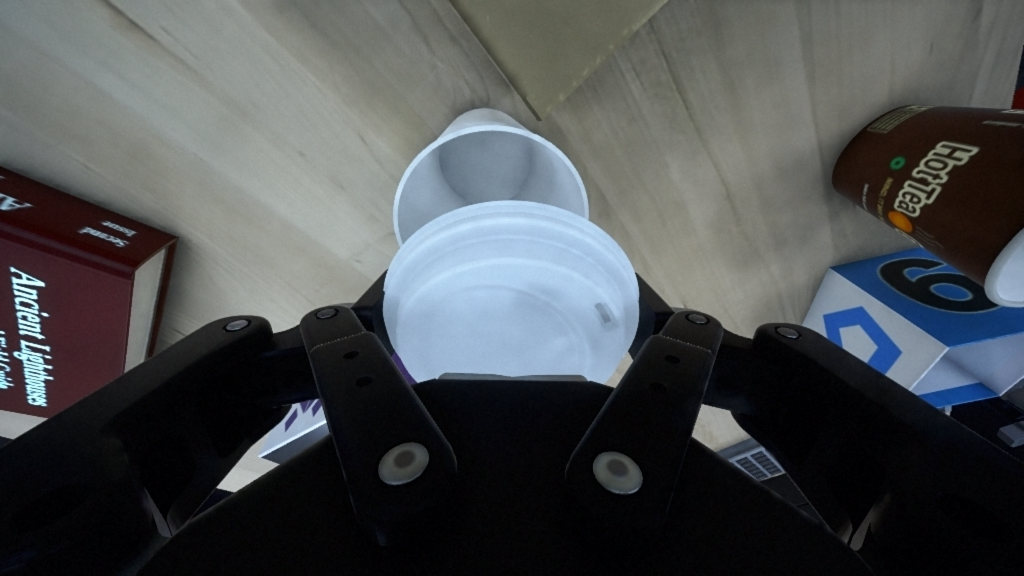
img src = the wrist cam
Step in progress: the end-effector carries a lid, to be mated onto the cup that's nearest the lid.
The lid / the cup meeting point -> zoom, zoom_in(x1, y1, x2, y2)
zoom_in(360, 90, 780, 510)
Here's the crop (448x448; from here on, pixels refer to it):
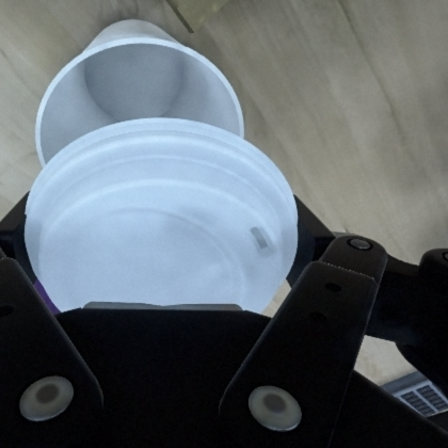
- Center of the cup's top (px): [142, 149]
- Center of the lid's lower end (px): [161, 244]
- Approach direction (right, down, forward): [-0.09, -0.61, 0.79]
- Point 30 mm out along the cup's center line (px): [147, 195]
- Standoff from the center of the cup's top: 38 mm
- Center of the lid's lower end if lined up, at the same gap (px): [149, 210]
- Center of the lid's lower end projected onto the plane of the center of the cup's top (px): [152, 179]
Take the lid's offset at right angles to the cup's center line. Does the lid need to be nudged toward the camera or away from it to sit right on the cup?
Toward it
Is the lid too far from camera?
Yes
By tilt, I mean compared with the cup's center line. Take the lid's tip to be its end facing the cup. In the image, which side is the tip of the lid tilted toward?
Right
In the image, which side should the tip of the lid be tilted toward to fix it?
Left
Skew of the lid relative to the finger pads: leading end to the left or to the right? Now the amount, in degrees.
0°
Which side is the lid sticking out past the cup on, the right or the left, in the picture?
right
